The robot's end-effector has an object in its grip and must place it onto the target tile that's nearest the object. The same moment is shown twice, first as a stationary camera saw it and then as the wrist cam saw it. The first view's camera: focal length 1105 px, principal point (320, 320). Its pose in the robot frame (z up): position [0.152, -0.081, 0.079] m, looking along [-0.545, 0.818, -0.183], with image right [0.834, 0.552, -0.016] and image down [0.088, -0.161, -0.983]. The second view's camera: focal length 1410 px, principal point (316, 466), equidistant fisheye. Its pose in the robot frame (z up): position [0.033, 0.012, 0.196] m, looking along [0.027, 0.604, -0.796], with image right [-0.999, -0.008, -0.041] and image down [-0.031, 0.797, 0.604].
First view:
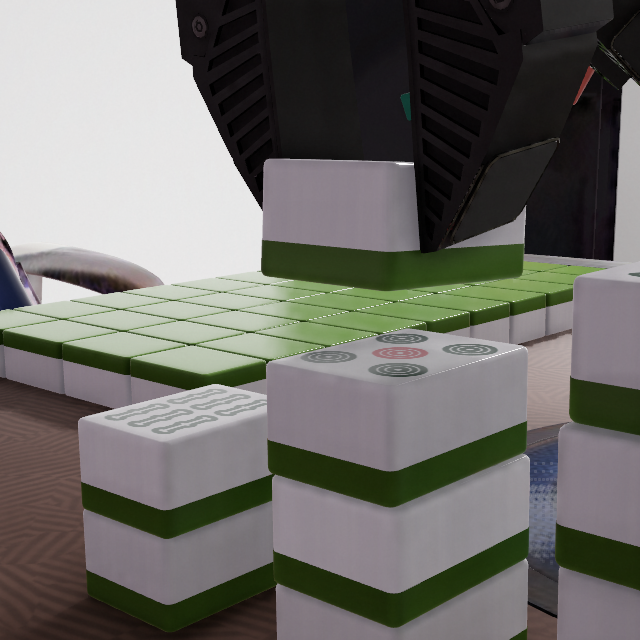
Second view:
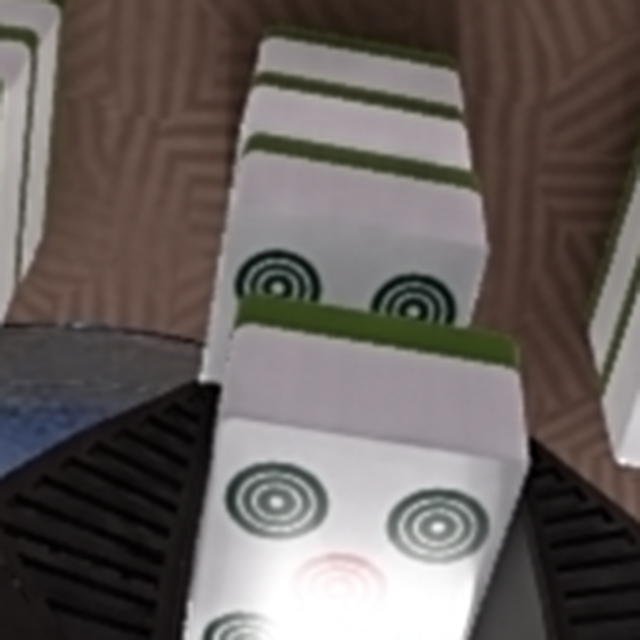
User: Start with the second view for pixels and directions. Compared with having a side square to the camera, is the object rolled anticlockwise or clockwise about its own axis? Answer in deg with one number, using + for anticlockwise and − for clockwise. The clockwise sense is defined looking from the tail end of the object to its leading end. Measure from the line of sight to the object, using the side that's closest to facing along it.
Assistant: -7.5

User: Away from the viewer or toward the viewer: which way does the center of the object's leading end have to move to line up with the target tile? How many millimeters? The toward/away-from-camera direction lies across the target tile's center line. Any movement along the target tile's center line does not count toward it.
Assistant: 2.8 mm toward

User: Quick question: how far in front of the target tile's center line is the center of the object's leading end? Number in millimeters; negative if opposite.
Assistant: -2.8

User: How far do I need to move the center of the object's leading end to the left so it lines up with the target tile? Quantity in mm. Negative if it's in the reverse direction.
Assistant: 2.9

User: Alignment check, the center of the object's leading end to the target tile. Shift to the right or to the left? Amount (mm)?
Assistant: 2.9 mm left

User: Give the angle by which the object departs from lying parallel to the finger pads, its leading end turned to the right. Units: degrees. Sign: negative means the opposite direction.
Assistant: 0.4

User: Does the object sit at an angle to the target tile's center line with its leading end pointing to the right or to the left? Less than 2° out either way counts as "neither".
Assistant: neither

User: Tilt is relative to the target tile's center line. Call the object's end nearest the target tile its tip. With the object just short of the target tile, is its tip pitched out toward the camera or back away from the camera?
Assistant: Out toward the camera

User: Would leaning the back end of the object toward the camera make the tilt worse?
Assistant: No
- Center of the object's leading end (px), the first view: (394, 277)
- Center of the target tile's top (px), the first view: (400, 352)
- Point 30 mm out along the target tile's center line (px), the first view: (399, 214)
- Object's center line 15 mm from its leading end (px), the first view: (397, 208)
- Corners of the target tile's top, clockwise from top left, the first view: (260, 361), (406, 326), (533, 345), (391, 387)
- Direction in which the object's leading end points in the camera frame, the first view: [-0.03, 0.99, 0.14]
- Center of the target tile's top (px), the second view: (330, 374)
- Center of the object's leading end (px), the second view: (347, 457)
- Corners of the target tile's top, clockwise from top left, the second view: (231, 200), (493, 246), (415, 524), (186, 487)
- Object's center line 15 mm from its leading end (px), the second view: (342, 533)
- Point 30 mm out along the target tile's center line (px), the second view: (322, 504)
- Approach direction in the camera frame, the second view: [0.04, -0.60, 0.80]
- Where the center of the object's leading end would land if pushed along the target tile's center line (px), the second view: (349, 391)
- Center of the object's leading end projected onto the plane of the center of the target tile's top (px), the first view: (395, 349)

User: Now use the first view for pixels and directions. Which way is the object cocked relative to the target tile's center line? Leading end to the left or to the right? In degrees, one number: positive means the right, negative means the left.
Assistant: -2.4

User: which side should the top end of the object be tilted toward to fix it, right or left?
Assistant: left

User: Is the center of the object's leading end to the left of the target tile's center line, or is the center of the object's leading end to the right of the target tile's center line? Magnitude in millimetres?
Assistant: 1.1 mm left

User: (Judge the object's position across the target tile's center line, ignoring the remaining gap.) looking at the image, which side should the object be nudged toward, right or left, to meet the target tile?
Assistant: right
